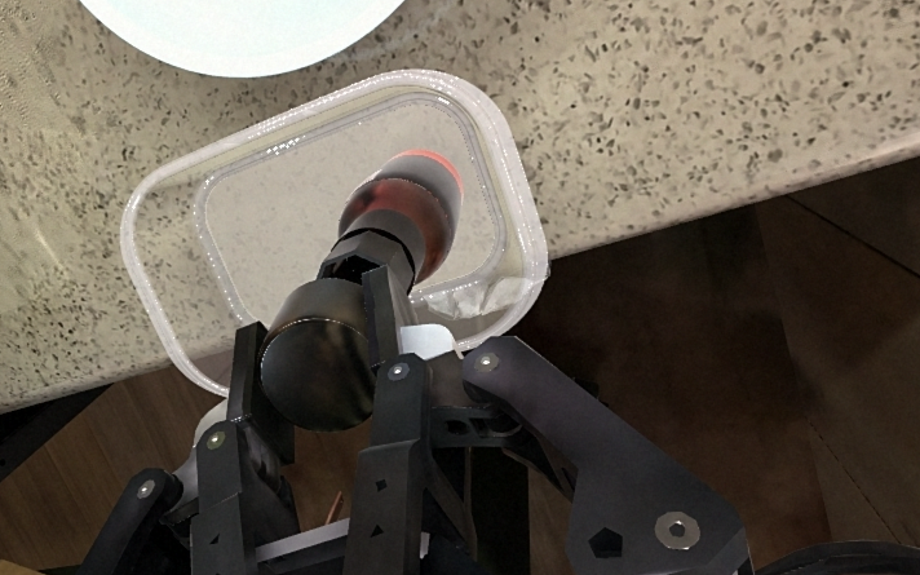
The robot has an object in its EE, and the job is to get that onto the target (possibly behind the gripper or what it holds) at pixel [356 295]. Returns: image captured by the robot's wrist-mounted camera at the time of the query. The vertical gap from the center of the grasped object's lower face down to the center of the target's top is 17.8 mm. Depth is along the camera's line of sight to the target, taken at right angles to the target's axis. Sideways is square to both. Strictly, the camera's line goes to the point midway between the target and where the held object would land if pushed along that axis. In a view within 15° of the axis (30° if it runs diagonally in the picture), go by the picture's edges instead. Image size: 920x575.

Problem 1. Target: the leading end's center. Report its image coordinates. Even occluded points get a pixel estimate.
(333, 333)
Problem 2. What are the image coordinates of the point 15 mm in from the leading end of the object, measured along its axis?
(326, 358)
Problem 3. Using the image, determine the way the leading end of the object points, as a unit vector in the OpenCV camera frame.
[0.14, -0.38, 0.91]
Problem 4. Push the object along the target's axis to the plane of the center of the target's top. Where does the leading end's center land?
(347, 310)
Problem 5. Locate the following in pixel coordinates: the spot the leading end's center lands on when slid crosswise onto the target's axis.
(343, 317)
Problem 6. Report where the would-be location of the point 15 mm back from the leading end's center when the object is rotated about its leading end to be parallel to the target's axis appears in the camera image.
(320, 356)
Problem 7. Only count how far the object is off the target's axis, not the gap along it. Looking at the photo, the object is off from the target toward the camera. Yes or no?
No
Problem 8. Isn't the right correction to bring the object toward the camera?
Yes
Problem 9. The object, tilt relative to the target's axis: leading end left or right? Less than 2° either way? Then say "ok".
left
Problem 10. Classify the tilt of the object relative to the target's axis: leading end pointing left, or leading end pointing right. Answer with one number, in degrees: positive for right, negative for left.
-7.2
